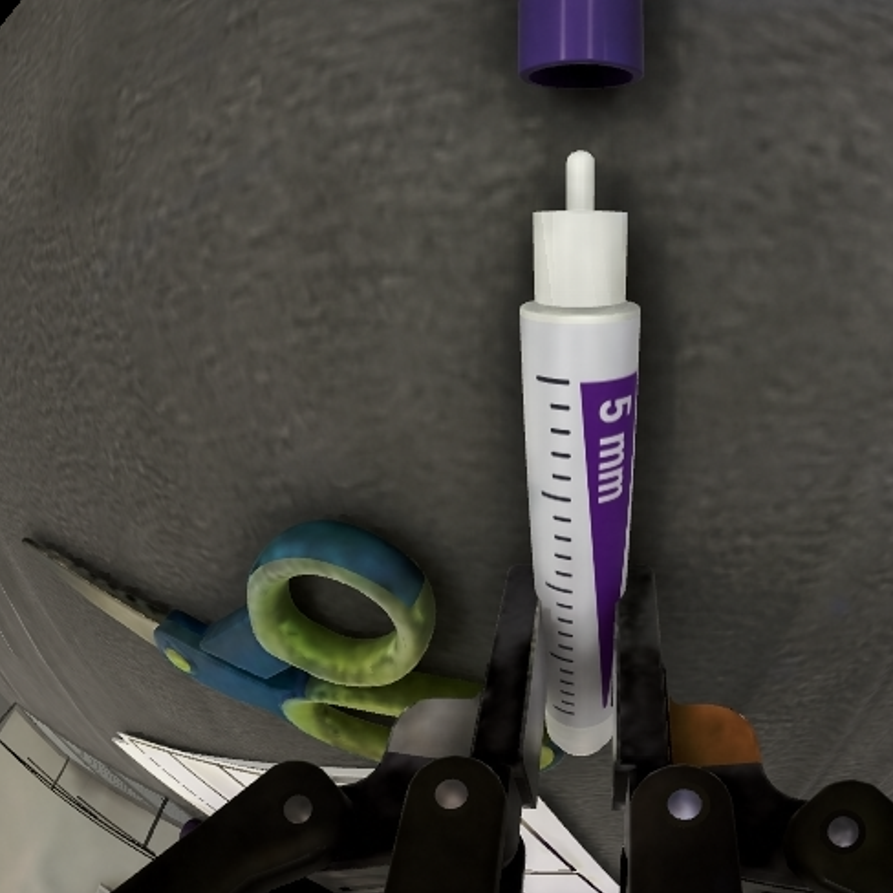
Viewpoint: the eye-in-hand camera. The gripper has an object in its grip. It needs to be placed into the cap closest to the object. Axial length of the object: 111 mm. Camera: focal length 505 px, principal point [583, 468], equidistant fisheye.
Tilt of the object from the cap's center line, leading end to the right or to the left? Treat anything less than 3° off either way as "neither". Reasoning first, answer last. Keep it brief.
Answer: Leading end at [580, 150]
50 mm back along its center line: [580, 511]
If it were straight, that would be at [582, 504]
The difference has a component of 1.8 px to the left
At about 6.62 px/mm, that's 1.8 / 6.62 = 0.3 mm
Its tail end leans asin(0.3 / 50) = 0° that way
Answer: neither
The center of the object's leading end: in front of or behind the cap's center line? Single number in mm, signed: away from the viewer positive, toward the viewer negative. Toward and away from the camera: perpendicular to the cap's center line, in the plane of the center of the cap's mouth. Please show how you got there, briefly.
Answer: Leading end at [580, 150], cap at [581, 77]
Gap along the axis ≈ 10.0 mm
Pushed straight in, it lands at [580, 74]
Its miss has a component of 2.9 px toward the viewer
Scale that way ≈ 1.91 px/mm
Offset = 2.9 / 1.91 = 1.5 mm
Answer: -1.5
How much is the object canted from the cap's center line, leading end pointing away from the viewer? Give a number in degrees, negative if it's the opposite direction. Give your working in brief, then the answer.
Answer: Leading end at [580, 150]
50 mm back along its center line: [580, 511]
If it were straight, that would be at [582, 504]
The difference has a component of 6.6 px toward the viewer
At about 3.74 px/mm, that's 6.6 / 3.74 = 1.8 mm
Its tail end leans asin(1.8 / 50) = 2° that way, so its leading end points away from the viewer
Answer: 2
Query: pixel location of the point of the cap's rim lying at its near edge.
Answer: [580, 63]
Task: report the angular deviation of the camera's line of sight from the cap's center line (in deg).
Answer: 76°
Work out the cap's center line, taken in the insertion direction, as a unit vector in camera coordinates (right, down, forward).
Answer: [0.00, -0.87, -0.50]
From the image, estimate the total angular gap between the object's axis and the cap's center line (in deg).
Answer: 2°
